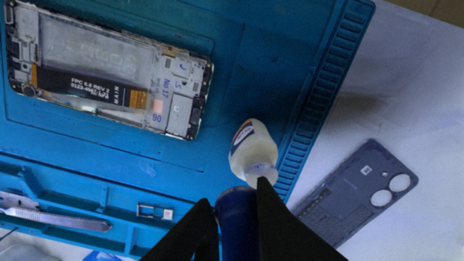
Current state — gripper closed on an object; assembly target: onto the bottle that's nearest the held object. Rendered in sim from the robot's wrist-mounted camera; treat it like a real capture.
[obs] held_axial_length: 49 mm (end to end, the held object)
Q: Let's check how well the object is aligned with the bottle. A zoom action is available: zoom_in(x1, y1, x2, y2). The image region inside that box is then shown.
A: zoom_in(150, 91, 320, 261)
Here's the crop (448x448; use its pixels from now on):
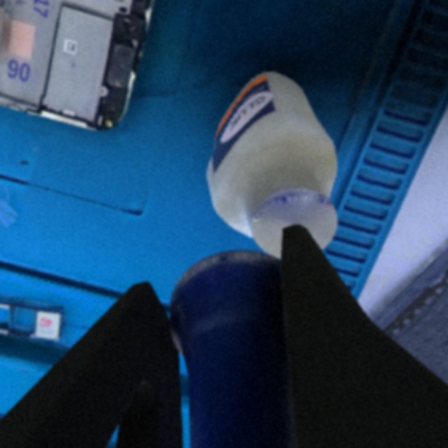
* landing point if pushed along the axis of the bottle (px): (236, 235)
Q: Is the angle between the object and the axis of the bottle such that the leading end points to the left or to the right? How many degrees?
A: left, 0.8°
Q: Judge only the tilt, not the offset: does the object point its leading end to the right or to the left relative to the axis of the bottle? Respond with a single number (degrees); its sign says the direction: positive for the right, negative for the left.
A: -0.8
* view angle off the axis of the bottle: 31.8°
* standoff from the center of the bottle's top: 20.3 mm
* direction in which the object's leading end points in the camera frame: [0.01, -0.29, 0.96]
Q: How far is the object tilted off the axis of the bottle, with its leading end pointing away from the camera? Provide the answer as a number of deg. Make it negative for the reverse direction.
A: 0.2
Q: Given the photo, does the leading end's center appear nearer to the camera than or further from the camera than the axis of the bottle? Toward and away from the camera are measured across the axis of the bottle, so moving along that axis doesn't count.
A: further
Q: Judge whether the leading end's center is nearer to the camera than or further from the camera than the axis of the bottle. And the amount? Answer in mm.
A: further, 0.8 mm
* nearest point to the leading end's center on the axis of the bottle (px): (309, 290)
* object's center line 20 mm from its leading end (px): (243, 406)
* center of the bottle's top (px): (293, 225)
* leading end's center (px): (238, 302)
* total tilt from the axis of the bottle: 0.8°
